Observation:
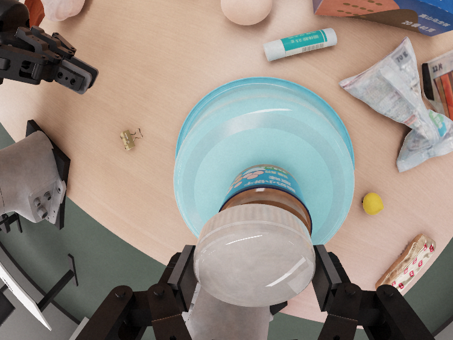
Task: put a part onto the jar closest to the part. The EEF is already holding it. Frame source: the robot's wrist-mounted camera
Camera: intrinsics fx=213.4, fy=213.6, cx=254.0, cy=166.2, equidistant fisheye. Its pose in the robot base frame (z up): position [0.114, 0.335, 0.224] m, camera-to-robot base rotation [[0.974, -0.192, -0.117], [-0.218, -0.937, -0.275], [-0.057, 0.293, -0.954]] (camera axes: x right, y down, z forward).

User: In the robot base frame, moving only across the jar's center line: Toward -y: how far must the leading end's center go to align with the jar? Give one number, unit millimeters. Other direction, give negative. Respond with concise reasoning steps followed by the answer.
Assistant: Move to the right ≈ 5.3 mm, along [0.97, -0.26, 0.00]
Move away from the viewer ≈ -0.8 mm, along [-0.26, -0.97, 0.00]
y: 5.3 × -0.26 + -0.8 × -0.97 = -0.6 mm
Answer: 0.6

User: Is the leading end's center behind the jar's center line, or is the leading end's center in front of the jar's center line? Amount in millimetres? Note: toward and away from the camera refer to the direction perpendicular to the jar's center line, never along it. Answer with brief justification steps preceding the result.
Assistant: Leading end at (254, 249), jar at (263, 242)
Gap along the axis ≈ 6.5 mm
Pushed straight on, it lands at (255, 243)
Its miss has a component of 1.0 px away from the viewer
Scale that way ≈ 1.2 px/mm
Offset = 1.0 / 1.2 = 0.8 mm
Answer: behind, 0.8 mm

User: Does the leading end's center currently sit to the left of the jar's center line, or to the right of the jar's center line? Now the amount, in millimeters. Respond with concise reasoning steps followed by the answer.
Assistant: Leading end at (254, 249), jar at (263, 242)
Gap along the axis ≈ 6.5 mm
Pushed straight on, it lands at (255, 243)
Its miss has a component of 8.2 px to the left
Scale that way ≈ 1.55 px/mm
Offset = 8.2 / 1.55 = 5.3 mm
Answer: left, 5.3 mm

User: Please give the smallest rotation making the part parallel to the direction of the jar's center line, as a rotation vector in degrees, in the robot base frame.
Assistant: [-7, -2, 0]

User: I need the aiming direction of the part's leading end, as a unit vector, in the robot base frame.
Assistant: [-0.03, 0.12, -0.99]

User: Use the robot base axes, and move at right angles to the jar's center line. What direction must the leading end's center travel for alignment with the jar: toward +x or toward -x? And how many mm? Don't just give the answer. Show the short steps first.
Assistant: Move to the right ≈ 5.3 mm, along [0.97, -0.26, 0.00]
Move away from the viewer ≈ -0.8 mm, along [-0.26, -0.97, 0.00]
x: 5.3 × 0.97 + -0.8 × -0.26 = 5.3 mm
Answer: +x, 5.3 mm

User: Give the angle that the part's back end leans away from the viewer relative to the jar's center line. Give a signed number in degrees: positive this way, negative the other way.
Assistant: 6

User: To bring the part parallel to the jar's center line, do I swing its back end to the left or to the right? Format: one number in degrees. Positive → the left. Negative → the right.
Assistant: 4

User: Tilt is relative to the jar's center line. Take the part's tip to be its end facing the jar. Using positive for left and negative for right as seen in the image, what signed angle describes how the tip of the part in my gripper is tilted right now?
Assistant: 4°
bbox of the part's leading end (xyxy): [199, 203, 310, 281]
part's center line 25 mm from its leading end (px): (254, 281)
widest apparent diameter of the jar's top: 95 px
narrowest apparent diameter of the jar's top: 75 px
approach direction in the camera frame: [0.06, -0.29, 0.95]
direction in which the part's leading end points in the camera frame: [0.00, -0.40, 0.92]
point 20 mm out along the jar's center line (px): (262, 263)
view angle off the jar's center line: 37 deg
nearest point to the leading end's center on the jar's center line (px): (263, 249)
